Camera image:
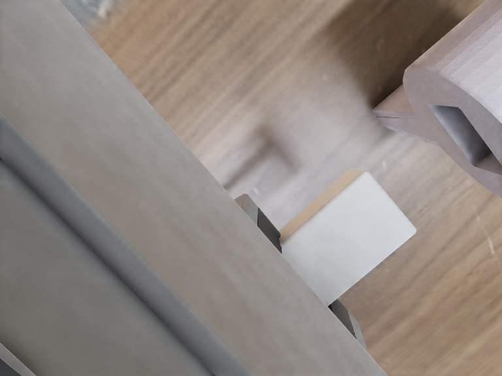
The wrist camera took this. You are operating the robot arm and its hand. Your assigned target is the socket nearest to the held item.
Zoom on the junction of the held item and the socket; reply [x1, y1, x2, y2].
[222, 0, 502, 280]
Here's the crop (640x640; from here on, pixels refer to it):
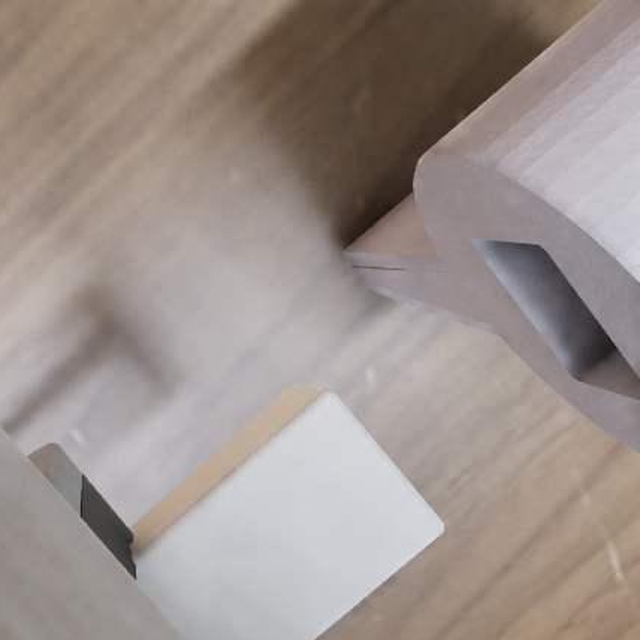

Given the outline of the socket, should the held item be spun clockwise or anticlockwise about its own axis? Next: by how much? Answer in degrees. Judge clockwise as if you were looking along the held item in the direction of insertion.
7° clockwise

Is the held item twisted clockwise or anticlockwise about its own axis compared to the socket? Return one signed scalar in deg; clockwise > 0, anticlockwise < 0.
-7

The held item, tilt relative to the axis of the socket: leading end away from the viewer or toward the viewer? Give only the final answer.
away

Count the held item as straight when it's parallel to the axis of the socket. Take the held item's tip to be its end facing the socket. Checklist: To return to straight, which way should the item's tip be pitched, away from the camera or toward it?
The tip should be pitched 4° toward the camera.

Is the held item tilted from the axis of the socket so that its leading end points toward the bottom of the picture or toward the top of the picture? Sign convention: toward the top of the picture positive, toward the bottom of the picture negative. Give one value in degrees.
1

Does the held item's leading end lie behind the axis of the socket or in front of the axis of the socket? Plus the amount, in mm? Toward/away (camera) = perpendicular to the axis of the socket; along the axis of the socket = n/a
2.3 mm behind

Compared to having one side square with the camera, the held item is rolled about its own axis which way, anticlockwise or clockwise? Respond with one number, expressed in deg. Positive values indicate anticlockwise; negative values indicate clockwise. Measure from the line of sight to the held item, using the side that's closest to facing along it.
-17
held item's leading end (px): (368, 450)
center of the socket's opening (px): (559, 318)
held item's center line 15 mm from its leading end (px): (270, 535)
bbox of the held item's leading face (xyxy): [293, 380, 451, 528]
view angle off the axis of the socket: 73°
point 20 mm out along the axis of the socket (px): (418, 434)
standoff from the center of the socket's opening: 25.2 mm
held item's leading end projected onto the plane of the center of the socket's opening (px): (540, 308)
